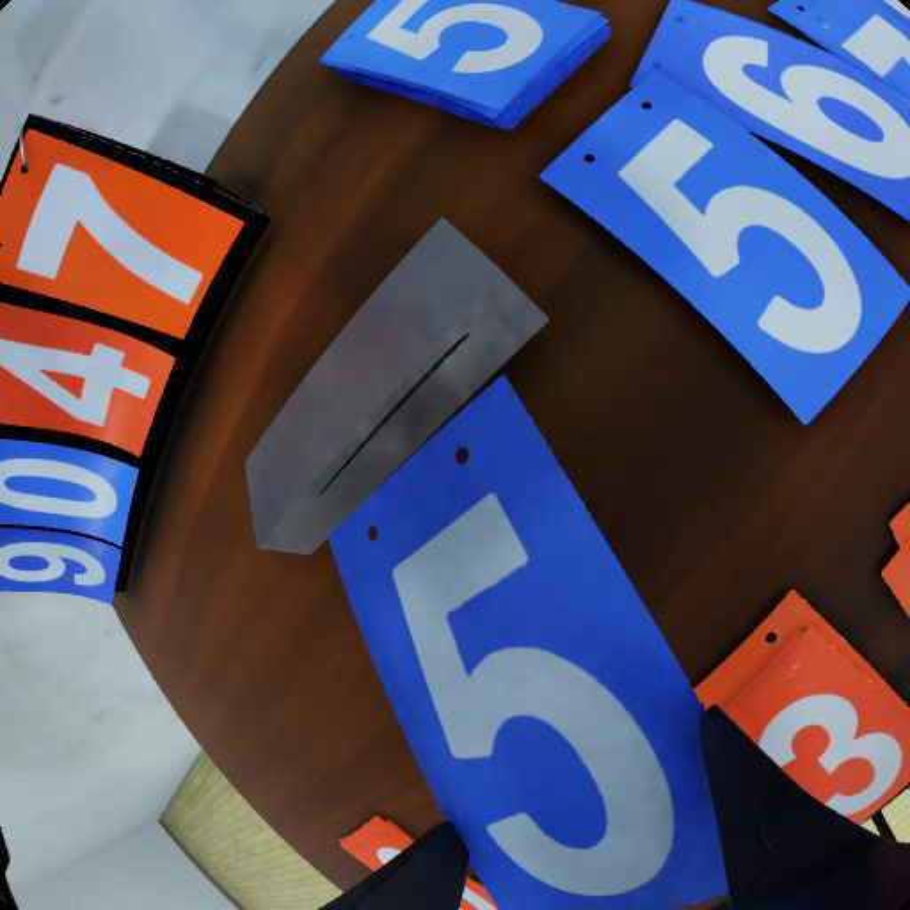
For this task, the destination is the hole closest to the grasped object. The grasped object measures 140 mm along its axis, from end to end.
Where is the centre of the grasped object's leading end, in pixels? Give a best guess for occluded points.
[400, 464]
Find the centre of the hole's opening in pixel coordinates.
[382, 422]
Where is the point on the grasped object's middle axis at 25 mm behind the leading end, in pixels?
[434, 538]
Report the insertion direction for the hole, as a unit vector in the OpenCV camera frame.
[-0.39, -0.73, 0.56]
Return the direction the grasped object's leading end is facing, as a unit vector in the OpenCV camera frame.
[-0.42, -0.76, 0.50]
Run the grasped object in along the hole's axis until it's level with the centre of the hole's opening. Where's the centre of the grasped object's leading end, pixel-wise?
[379, 416]
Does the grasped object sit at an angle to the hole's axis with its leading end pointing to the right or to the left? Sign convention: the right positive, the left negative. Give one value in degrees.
-2
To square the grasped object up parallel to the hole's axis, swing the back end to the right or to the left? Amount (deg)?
Left, 2 deg
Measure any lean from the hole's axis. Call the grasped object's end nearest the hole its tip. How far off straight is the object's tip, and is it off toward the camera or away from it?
4°, toward the camera
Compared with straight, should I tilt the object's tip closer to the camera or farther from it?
Farther from the camera.
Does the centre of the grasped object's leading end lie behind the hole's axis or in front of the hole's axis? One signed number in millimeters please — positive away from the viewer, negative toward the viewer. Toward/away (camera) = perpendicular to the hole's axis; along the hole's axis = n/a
-3.4
